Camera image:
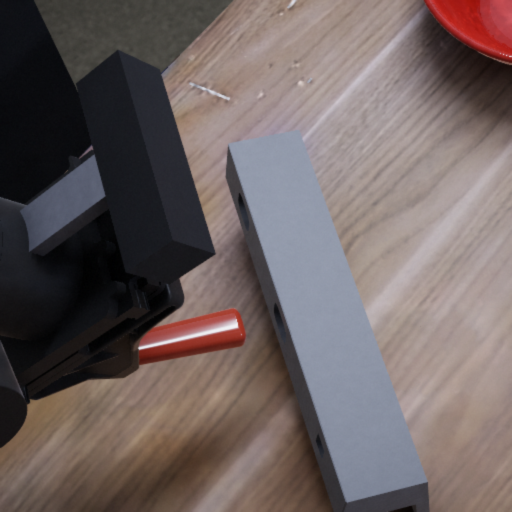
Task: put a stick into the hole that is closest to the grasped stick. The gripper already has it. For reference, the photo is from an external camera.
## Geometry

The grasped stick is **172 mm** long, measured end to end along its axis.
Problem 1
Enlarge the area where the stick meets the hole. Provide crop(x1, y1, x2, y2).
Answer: crop(120, 190, 330, 400)
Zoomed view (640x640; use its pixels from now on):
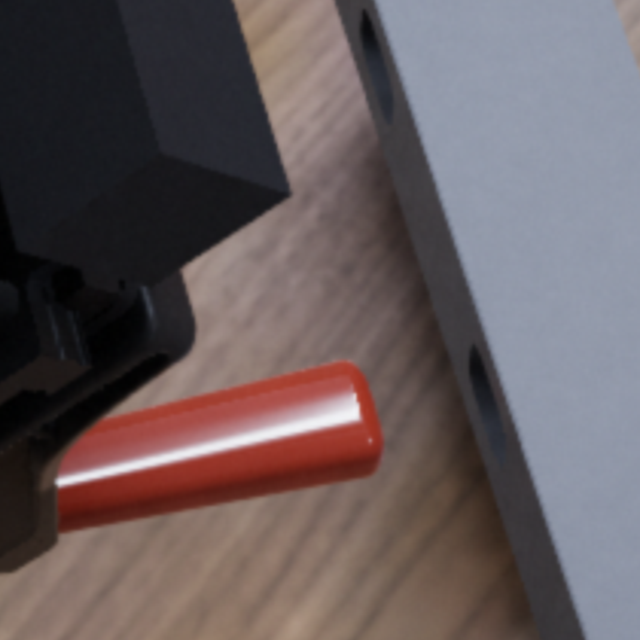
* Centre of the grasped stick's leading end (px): [375, 414]
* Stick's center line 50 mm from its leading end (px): [91, 476]
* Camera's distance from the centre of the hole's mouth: 67.4 cm
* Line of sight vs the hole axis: 78 deg
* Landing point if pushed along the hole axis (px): [496, 387]
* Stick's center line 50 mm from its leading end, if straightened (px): [91, 477]
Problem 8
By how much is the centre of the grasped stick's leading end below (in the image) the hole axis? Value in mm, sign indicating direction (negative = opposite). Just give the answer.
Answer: -3
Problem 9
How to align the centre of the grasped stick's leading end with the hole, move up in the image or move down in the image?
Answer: Down
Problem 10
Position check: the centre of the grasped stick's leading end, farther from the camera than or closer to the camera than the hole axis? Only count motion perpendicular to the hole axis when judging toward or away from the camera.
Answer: Closer
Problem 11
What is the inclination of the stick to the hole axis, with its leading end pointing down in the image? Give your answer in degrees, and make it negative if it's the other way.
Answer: 0
